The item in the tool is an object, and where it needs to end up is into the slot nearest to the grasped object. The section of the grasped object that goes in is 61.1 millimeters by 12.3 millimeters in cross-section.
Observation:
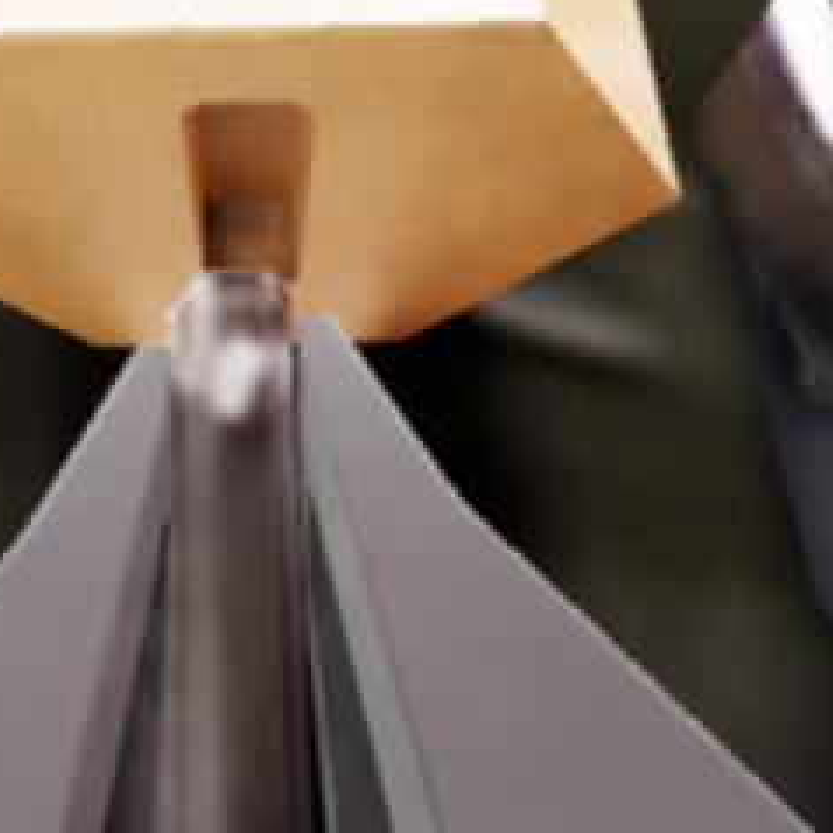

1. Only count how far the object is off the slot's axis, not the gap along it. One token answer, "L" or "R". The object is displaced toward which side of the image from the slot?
L
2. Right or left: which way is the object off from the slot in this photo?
It's off to the left.
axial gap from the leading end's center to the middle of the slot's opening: 12.4 mm
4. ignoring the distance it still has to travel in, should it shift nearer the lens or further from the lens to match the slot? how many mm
further from the lens, 2.8 mm
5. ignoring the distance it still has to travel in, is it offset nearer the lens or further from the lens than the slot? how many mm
nearer the lens, 2.8 mm
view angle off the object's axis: 81°
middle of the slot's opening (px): [250, 211]
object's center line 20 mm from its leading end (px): [238, 492]
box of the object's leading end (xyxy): [179, 261, 283, 336]
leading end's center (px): [235, 305]
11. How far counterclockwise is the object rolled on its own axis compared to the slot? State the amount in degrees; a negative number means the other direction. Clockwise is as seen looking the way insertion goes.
0
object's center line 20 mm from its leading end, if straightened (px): [238, 490]
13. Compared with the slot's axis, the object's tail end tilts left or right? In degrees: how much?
0°
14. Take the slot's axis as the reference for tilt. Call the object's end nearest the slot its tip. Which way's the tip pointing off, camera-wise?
Toward the camera.
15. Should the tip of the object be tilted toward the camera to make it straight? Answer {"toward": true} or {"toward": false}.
{"toward": false}
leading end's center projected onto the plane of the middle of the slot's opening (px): [233, 203]
